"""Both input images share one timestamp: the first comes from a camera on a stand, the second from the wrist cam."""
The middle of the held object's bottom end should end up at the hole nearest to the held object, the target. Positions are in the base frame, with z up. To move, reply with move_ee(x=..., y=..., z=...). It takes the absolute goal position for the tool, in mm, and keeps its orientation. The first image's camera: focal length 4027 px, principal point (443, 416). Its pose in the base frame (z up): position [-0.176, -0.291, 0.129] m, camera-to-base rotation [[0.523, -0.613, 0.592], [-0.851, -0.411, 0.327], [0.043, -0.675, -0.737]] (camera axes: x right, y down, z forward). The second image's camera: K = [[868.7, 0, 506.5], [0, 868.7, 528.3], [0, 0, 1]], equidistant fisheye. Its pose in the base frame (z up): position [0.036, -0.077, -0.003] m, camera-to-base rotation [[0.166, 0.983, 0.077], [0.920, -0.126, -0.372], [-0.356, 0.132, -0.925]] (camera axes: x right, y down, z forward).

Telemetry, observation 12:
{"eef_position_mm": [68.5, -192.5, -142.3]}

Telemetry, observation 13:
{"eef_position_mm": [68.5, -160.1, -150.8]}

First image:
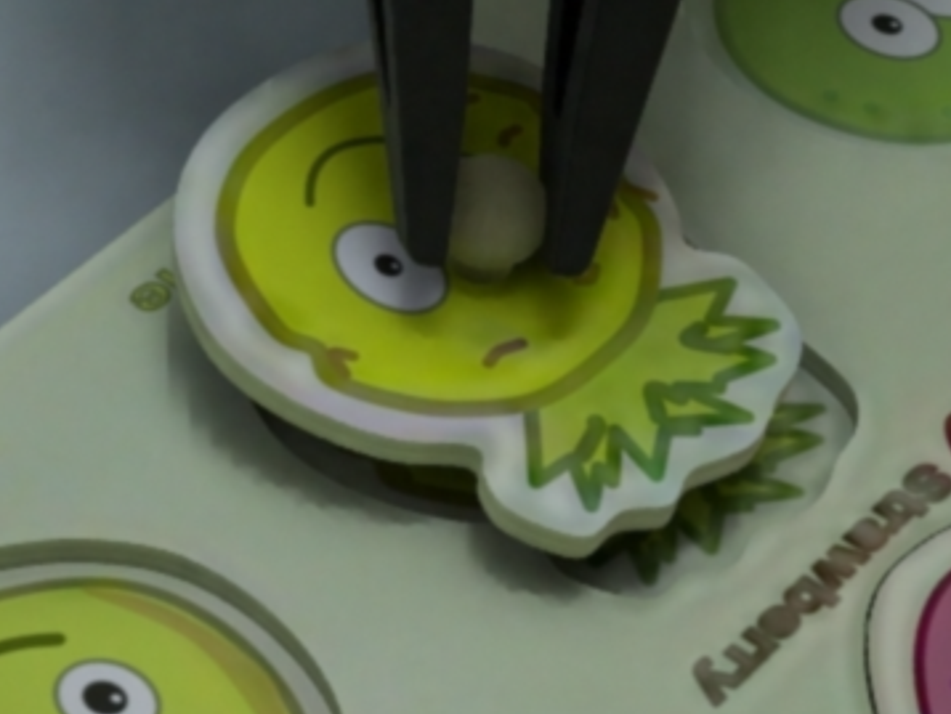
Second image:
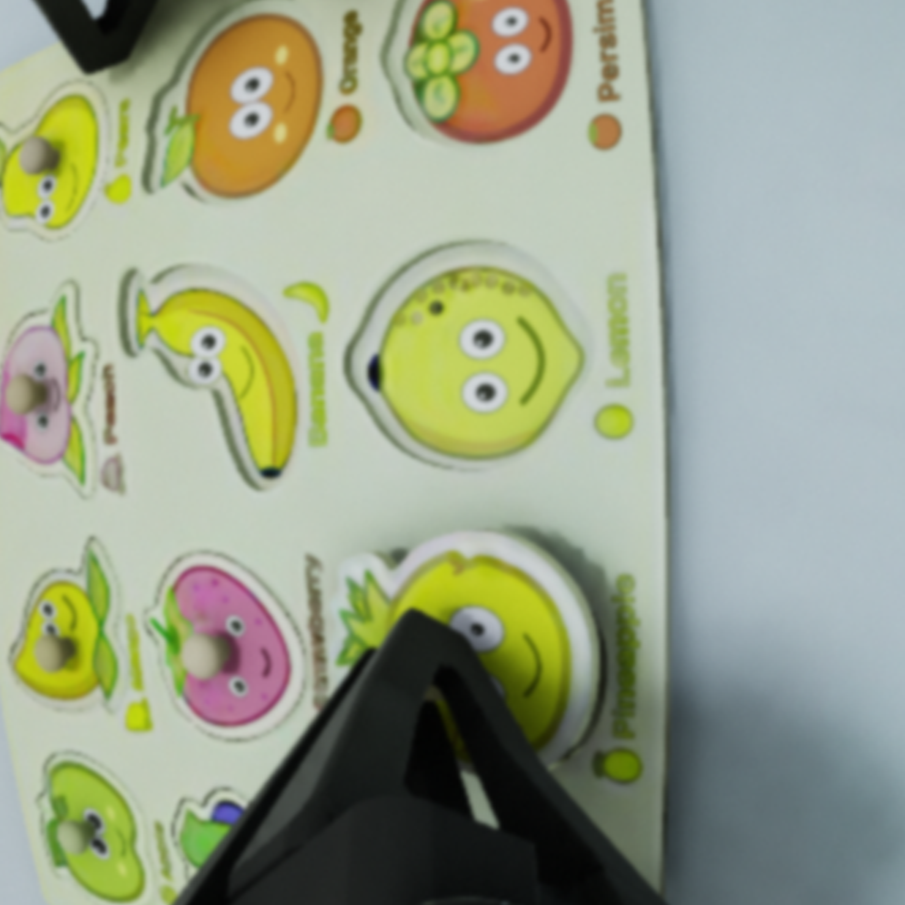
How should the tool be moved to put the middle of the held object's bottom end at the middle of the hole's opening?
move_ee(x=74.3, y=-164.8, z=-163.5)

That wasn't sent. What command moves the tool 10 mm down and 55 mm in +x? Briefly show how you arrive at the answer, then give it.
Now at [68.5, -160.1, -150.8]
Move by [55.0, 0.0, -10.0]
x: 68.5 + 55.0 = 123.5
y: -160.1 + 0.0 = -160.1
z: -150.8 - 10.0 = -160.8
Answer: move_ee(x=123.5, y=-160.1, z=-160.8)

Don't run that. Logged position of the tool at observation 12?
[68.5, -192.5, -142.3]
